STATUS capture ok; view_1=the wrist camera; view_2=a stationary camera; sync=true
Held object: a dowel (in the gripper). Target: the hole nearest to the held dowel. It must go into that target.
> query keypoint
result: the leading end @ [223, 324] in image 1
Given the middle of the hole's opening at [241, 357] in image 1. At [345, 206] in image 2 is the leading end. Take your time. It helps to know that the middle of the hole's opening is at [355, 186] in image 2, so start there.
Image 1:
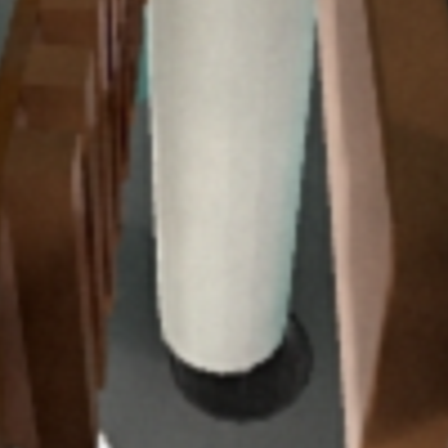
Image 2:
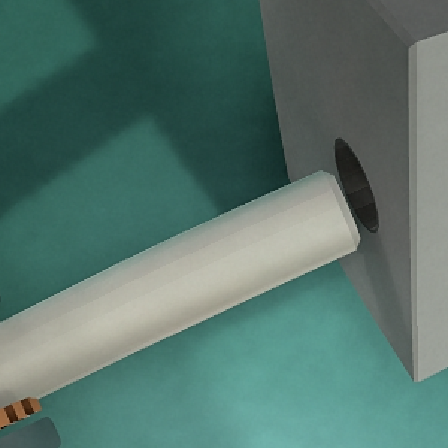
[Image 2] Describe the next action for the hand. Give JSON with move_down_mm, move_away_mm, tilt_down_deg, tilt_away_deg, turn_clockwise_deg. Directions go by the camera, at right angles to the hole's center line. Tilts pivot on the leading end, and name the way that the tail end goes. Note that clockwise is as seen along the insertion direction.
{"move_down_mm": -1.9, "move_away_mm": -2.3, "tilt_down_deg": -1, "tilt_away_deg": -9, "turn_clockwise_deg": 0}
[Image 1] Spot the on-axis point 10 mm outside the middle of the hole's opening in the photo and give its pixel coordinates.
[244, 316]
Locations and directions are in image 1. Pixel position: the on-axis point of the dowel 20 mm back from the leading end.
[226, 188]
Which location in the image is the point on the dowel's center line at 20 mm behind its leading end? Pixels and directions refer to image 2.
[195, 274]
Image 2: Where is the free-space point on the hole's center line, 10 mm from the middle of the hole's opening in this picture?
[278, 218]
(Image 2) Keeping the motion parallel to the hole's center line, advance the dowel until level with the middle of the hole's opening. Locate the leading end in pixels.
[357, 202]
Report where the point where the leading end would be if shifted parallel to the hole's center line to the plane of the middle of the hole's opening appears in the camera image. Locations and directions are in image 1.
[222, 330]
